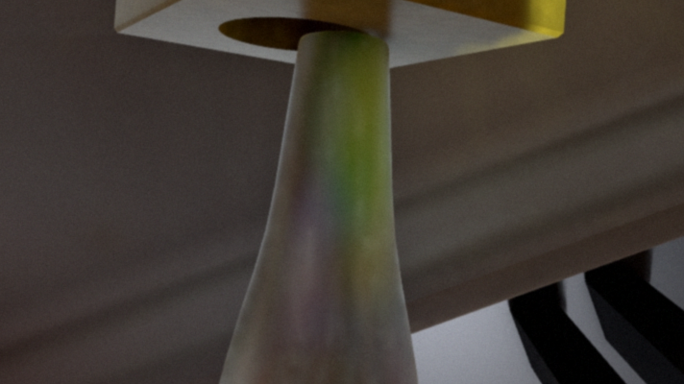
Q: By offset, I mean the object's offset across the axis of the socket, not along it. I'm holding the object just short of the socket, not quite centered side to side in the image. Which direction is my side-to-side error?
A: Rightward.
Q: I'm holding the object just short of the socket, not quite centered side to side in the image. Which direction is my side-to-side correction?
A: Leftward.
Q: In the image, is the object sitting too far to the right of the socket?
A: Yes
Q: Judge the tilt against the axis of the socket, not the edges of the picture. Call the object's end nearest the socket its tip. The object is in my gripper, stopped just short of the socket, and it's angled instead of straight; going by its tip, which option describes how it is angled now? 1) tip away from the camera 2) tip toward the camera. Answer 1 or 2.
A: 1
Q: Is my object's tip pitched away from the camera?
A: Yes.
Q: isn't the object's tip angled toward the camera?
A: no
